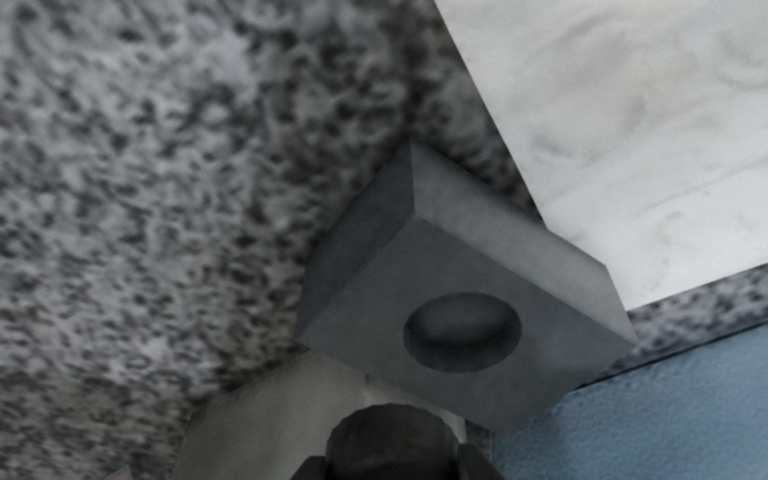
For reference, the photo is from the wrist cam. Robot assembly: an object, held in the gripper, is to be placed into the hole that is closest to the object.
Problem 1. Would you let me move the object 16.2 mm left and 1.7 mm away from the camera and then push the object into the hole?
No. That move goes the wrong way. Swing the object's tail end 10° away from the camera, pivoting on its leading end. Move the object 16.2 mm right and 1.7 mm away from the camera. Then slide it straight in.

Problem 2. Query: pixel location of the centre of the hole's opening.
(462, 335)

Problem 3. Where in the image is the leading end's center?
(392, 450)

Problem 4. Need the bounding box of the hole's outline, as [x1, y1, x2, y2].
[402, 291, 522, 373]

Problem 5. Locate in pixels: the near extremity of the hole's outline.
(461, 291)

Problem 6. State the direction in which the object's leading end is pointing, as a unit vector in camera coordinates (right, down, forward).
[0.01, -0.48, 0.88]

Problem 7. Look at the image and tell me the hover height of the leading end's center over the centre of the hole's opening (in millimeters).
29.7

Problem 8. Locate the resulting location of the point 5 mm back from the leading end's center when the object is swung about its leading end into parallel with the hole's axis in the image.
(392, 474)

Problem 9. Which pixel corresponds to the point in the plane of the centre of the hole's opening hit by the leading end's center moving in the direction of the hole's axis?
(391, 334)

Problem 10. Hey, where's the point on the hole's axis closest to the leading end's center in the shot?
(477, 450)
